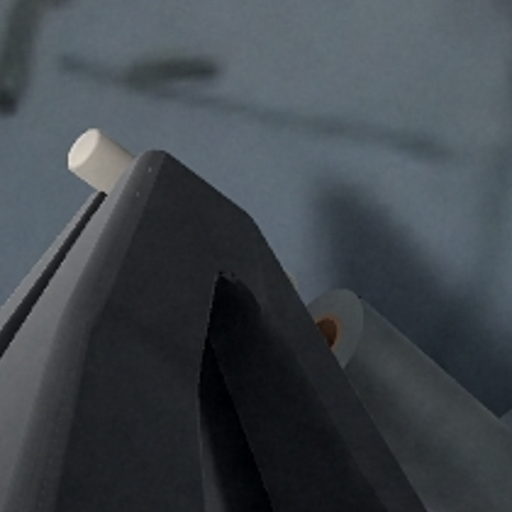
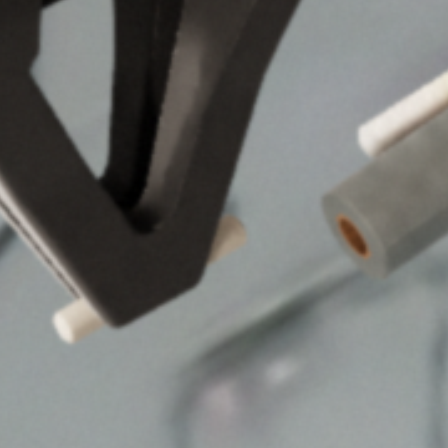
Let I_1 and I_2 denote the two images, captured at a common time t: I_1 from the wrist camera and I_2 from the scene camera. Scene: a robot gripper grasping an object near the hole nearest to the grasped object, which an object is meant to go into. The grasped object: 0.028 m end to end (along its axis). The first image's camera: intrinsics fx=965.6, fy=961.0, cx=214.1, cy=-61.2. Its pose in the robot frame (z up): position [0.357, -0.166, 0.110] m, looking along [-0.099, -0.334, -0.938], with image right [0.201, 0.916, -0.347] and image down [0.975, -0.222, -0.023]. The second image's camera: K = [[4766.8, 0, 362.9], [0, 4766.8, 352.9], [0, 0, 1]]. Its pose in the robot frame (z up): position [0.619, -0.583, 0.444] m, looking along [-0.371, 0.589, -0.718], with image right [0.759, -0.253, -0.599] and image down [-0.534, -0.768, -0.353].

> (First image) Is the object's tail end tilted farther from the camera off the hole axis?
no
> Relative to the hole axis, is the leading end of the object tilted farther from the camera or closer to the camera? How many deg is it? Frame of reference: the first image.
farther, 5.1 degrees
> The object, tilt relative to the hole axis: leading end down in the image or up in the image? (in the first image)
up
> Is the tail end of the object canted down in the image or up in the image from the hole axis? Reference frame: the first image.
down
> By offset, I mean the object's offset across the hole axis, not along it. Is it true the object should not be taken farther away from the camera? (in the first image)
No
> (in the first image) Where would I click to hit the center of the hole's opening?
[318, 340]
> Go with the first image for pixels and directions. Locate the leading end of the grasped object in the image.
[284, 297]
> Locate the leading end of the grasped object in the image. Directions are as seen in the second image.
[238, 228]
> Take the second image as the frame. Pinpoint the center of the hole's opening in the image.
[353, 236]
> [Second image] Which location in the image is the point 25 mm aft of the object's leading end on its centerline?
[81, 318]
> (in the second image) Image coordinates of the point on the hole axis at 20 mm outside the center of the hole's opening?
[233, 320]
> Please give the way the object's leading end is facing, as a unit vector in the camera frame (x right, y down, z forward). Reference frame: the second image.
[0.80, -0.47, 0.37]
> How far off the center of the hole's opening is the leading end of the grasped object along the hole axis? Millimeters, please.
12.6 mm
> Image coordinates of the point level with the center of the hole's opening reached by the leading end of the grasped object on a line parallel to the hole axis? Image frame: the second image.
[314, 176]
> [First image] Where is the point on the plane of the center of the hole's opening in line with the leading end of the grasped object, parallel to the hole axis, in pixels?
[364, 366]
